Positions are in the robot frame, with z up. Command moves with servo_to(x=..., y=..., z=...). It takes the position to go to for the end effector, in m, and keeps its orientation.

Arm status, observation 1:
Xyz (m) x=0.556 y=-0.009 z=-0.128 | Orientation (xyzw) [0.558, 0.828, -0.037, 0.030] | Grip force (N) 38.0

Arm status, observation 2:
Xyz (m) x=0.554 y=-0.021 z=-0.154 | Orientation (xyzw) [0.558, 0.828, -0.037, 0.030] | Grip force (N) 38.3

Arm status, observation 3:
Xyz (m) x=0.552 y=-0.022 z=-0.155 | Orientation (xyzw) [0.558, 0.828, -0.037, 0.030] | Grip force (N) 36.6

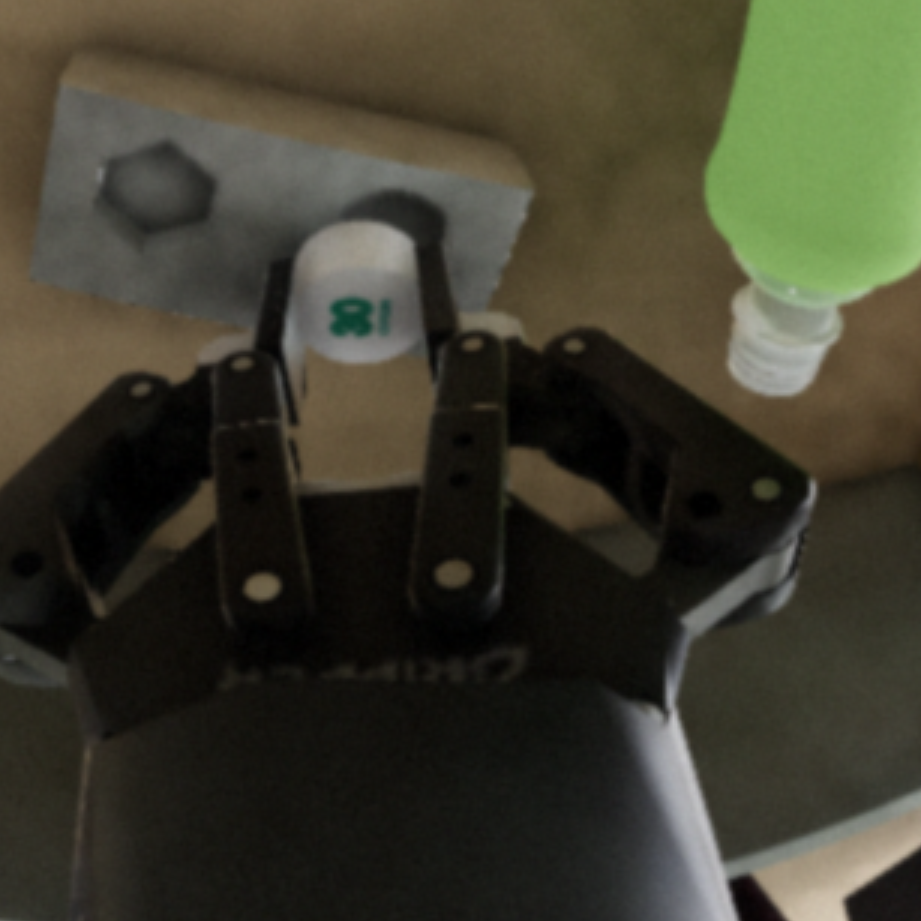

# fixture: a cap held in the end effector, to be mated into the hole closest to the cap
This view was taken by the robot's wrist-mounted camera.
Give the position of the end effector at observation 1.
x=0.556 y=-0.009 z=-0.128
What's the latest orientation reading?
[0.558, 0.828, -0.037, 0.030]
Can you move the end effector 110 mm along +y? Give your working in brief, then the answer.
Now at x=0.552 y=-0.022 z=-0.155
Move by x=0.000 y=0.110 z=0.000
x: 0.552 + 0.000 = 0.552
y: -0.022 + 0.110 = 0.088
z: -0.155 + 0.000 = -0.155
Answer: servo_to(x=0.552, y=0.088, z=-0.155)
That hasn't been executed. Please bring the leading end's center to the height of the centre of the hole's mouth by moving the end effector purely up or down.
servo_to(x=0.552, y=-0.022, z=-0.160)
